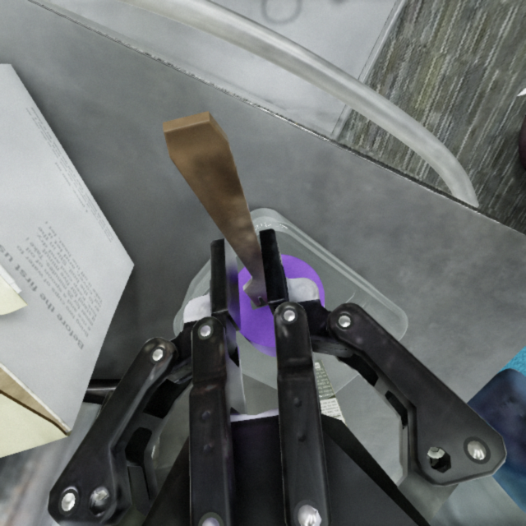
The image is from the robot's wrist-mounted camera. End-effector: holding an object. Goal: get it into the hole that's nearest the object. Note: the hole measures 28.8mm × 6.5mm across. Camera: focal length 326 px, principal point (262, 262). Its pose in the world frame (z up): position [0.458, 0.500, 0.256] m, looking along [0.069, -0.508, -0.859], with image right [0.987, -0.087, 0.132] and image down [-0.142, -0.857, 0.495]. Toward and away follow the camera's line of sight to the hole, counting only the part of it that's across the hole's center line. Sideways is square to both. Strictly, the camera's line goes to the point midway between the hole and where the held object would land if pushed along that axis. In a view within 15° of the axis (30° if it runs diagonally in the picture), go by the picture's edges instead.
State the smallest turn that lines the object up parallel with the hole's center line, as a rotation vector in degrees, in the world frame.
[-6, -1, 0]
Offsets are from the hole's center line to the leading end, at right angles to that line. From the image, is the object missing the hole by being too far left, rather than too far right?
Yes
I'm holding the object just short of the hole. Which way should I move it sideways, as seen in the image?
Right.
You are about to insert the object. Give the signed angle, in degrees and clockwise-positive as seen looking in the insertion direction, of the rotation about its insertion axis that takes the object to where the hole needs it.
-7°
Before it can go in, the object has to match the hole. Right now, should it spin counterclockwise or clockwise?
counterclockwise
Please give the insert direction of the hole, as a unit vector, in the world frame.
[0.17, -0.83, -0.53]
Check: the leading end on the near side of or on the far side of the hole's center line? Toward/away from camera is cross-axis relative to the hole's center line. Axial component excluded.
near side
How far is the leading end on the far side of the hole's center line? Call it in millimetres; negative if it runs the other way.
-3.5
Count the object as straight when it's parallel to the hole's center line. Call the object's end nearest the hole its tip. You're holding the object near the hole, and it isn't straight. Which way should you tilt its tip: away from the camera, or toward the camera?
toward
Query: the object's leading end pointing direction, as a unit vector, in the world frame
[0.16, -0.77, -0.62]
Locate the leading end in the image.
(273, 300)
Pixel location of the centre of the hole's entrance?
(275, 297)
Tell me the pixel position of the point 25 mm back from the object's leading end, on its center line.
(268, 291)
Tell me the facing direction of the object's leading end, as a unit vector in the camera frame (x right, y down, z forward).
[0.14, 0.33, 0.93]
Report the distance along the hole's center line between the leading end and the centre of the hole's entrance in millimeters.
4.5 mm
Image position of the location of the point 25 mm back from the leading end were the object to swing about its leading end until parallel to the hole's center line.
(267, 287)
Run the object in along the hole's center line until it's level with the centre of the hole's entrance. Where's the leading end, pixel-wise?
(274, 302)
